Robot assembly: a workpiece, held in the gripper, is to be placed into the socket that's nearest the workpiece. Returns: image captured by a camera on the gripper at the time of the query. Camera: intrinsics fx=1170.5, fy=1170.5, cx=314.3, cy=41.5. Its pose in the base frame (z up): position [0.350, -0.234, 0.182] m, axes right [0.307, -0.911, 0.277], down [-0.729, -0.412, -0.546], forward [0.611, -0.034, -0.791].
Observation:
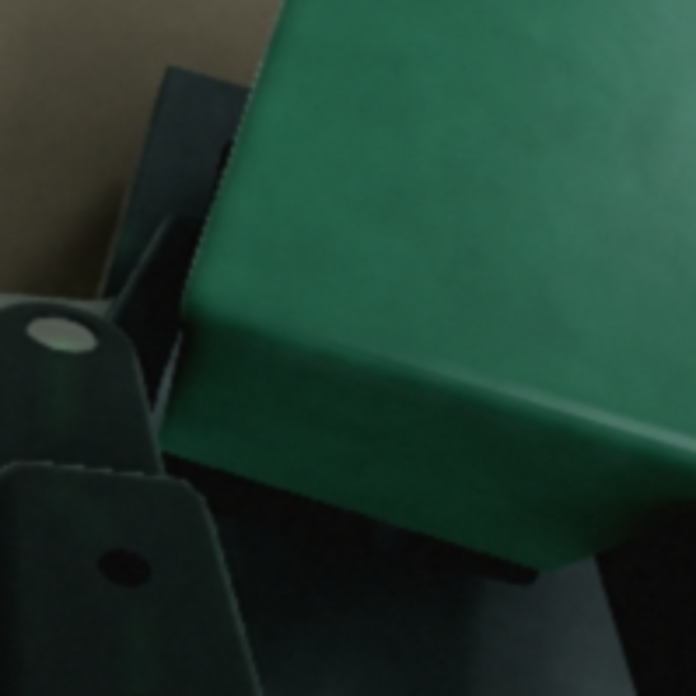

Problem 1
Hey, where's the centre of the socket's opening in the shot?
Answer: [370, 346]
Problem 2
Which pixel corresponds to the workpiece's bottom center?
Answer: [397, 315]
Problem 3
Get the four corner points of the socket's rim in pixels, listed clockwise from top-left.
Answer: [225, 137], [549, 228], [538, 589], [142, 496]
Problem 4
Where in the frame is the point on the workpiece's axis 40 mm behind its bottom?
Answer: [491, 180]
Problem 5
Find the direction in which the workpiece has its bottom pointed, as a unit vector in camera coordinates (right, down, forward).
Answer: [-0.17, 0.53, 0.83]
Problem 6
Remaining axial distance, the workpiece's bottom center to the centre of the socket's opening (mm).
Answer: 10.3 mm
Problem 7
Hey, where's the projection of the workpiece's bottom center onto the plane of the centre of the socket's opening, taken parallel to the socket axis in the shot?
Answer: [371, 343]
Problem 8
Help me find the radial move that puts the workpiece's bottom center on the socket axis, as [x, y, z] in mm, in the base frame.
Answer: [-0.5, 0.1, 0.0]
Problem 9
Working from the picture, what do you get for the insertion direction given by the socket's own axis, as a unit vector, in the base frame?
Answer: [0.00, 0.00, -1.00]
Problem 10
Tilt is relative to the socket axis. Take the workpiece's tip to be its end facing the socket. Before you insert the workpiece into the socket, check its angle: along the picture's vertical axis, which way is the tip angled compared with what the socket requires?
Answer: Up
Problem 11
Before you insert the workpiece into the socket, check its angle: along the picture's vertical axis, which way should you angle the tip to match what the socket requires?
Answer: Down
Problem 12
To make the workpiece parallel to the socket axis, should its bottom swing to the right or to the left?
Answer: left
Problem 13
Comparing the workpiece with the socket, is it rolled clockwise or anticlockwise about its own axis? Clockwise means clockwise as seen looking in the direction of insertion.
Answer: clockwise
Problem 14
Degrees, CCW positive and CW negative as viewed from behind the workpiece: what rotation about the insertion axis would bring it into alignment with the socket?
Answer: 5°
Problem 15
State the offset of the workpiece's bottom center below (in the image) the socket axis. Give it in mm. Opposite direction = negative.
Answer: -0.4
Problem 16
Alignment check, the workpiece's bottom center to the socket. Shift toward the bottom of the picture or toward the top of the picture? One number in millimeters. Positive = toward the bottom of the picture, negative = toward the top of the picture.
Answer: 0.4
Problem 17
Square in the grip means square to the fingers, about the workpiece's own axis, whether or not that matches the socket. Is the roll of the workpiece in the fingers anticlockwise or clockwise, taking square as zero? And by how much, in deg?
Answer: 0°
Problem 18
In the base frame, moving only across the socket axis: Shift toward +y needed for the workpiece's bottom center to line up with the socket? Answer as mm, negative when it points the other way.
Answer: 0.1
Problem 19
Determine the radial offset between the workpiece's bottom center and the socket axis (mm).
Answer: 0.5 mm
